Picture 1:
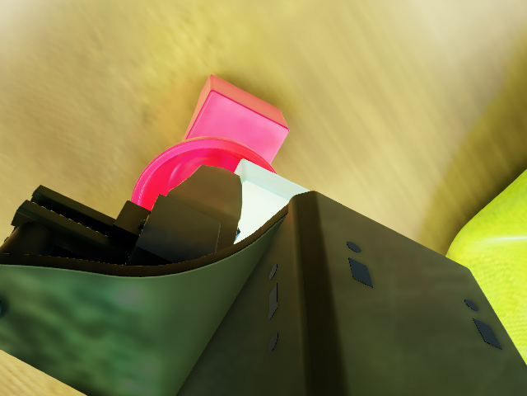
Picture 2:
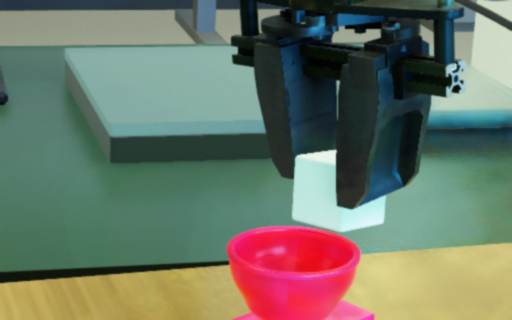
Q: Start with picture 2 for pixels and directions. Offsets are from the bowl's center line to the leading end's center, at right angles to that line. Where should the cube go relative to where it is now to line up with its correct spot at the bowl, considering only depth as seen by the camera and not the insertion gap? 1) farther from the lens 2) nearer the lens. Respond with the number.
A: 2

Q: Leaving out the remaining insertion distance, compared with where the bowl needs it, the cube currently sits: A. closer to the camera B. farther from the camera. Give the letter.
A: B

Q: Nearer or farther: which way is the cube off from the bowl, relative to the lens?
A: Farther

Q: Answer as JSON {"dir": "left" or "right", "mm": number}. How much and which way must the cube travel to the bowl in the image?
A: {"dir": "left", "mm": 15}

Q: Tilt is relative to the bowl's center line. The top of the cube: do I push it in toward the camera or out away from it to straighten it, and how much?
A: In toward the camera, 7 degrees

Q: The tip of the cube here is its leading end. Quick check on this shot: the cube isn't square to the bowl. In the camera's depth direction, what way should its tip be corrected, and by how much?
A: Away from the camera, 7°

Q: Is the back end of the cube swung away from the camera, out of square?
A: Yes
